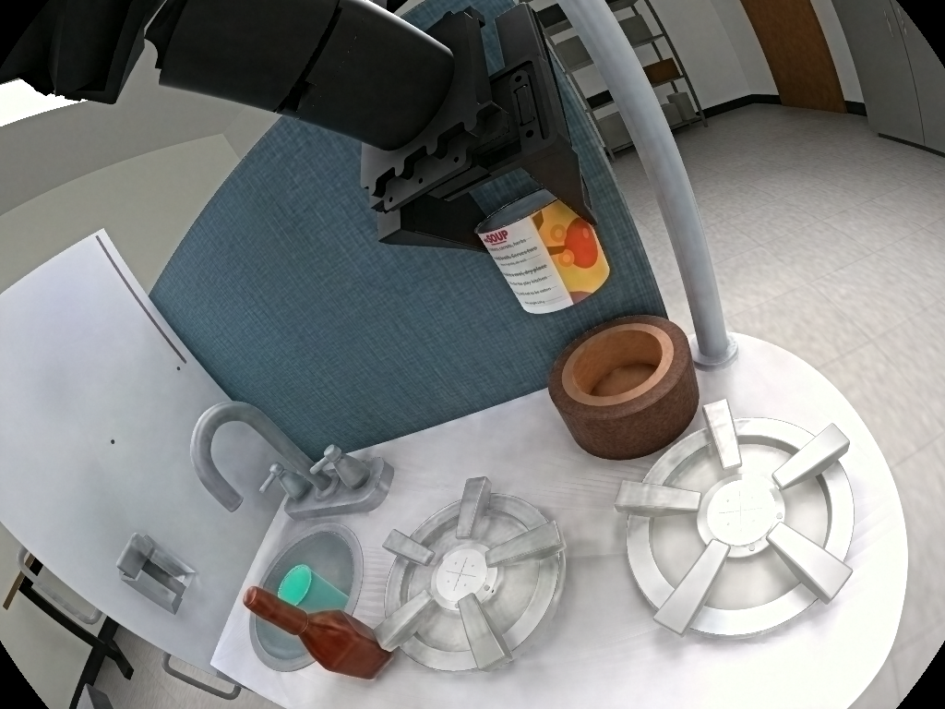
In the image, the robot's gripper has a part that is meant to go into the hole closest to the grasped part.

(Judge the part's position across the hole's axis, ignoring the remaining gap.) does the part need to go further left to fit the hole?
no
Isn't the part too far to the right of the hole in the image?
No
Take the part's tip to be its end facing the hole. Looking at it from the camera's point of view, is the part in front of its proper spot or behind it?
behind
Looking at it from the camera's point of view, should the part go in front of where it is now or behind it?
front
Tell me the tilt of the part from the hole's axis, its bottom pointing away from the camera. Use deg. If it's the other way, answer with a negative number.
-1
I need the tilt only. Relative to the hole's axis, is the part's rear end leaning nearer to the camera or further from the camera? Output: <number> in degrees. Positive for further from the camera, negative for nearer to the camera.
+1
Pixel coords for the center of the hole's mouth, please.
[616, 360]
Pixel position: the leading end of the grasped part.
[564, 285]
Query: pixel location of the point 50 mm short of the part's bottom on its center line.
[527, 212]
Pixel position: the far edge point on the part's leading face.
[558, 269]
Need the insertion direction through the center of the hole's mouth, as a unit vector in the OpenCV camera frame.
[0.50, 0.74, 0.45]
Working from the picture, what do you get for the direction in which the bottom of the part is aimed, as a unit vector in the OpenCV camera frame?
[0.50, 0.75, 0.43]
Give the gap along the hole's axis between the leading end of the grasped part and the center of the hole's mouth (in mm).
64.2 mm
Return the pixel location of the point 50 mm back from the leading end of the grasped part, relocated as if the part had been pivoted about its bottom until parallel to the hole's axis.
[528, 213]
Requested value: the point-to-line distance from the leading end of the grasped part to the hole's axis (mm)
12.1 mm
